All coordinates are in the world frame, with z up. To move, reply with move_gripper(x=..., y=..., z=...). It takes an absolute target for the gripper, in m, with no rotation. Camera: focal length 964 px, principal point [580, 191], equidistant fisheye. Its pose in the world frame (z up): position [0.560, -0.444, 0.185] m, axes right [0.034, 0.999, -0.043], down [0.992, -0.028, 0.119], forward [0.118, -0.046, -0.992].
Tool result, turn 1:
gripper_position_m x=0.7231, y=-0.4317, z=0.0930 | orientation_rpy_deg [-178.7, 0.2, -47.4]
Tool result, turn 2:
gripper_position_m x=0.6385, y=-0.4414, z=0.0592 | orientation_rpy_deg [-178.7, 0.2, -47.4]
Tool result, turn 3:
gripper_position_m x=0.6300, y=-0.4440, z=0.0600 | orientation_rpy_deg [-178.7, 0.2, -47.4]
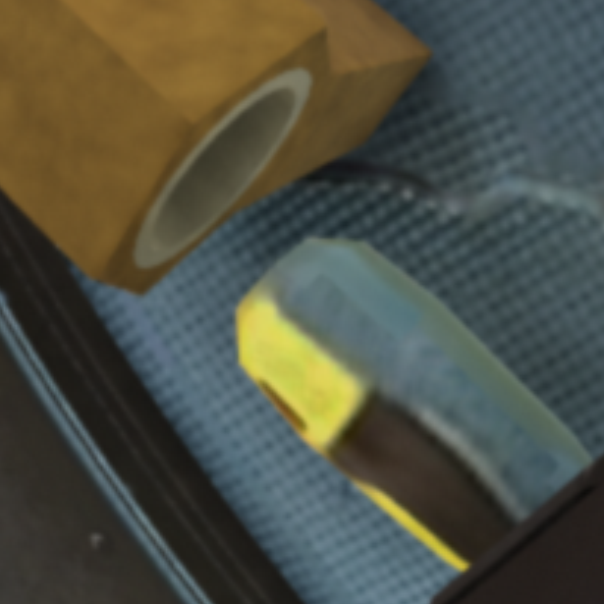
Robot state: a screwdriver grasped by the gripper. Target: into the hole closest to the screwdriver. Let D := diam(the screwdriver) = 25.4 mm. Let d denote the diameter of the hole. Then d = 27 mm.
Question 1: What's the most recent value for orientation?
[-178.7, 0.2, -47.4]
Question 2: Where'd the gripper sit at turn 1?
x=0.7231, y=-0.4317, z=0.0930
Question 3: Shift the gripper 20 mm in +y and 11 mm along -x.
move_gripper(x=0.6190, y=-0.4240, z=0.0600)
